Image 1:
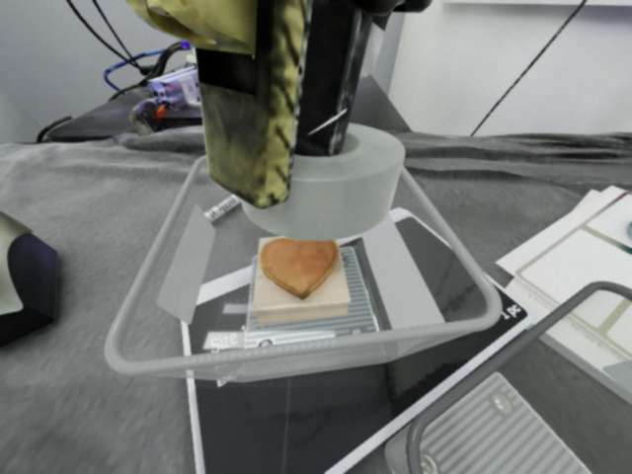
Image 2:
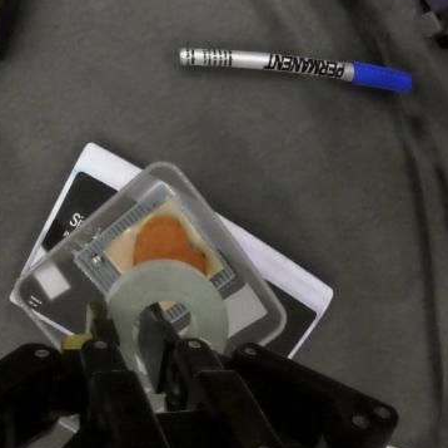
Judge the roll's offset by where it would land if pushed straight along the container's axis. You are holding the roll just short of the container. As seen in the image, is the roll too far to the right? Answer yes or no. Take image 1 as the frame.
Yes
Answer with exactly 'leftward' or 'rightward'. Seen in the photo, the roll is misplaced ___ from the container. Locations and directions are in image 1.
rightward
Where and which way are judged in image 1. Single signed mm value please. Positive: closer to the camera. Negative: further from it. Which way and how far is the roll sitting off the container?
-3.0
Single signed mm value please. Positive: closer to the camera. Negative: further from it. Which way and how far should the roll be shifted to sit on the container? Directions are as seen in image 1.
3.0
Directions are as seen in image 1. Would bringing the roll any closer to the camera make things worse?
No
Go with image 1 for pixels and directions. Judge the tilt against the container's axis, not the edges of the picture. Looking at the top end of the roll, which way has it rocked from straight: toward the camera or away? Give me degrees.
Away from the camera, 7°
